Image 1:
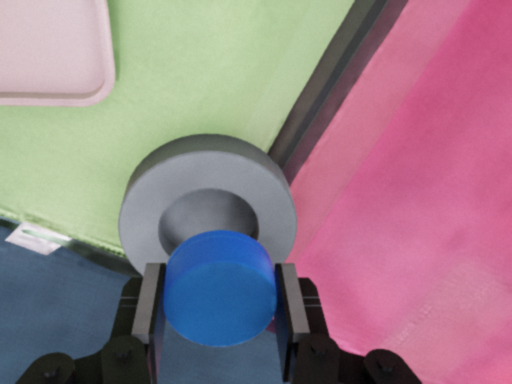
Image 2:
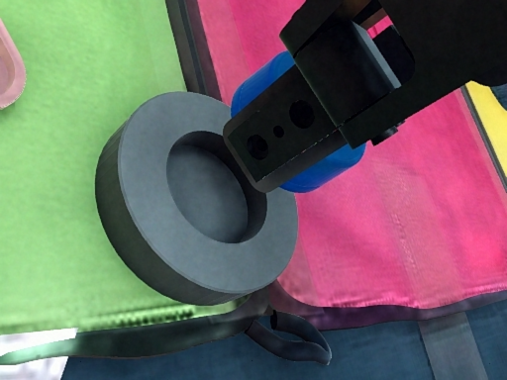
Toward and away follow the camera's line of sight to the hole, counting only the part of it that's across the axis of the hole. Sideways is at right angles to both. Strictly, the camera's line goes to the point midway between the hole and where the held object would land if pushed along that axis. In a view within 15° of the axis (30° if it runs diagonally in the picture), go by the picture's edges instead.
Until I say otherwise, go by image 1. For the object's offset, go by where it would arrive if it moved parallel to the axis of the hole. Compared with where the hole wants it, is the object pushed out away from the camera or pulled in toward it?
Pulled in
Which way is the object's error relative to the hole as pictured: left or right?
Right
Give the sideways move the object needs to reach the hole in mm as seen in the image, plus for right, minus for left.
-4.0 mm
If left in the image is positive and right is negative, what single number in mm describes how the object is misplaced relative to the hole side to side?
-4.0 mm
